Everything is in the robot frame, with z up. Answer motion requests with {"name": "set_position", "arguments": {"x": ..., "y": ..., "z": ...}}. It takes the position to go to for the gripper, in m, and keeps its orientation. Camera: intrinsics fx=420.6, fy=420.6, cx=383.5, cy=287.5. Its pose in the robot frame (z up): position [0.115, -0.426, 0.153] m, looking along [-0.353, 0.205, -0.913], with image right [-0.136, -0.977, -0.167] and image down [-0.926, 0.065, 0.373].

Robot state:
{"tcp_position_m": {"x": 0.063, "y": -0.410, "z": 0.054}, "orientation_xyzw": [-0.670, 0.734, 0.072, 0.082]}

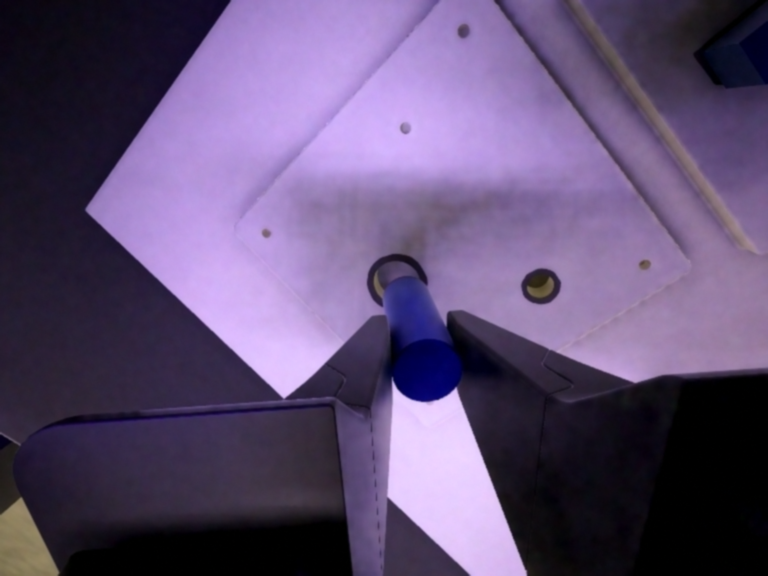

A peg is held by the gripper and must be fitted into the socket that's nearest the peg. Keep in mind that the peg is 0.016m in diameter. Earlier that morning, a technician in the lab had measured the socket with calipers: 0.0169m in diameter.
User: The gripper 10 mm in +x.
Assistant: {"name": "set_position", "arguments": {"x": 0.073, "y": -0.410, "z": 0.054}}

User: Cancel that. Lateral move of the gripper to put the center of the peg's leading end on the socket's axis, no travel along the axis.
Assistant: {"name": "set_position", "arguments": {"x": 0.065, "y": -0.406, "z": 0.054}}
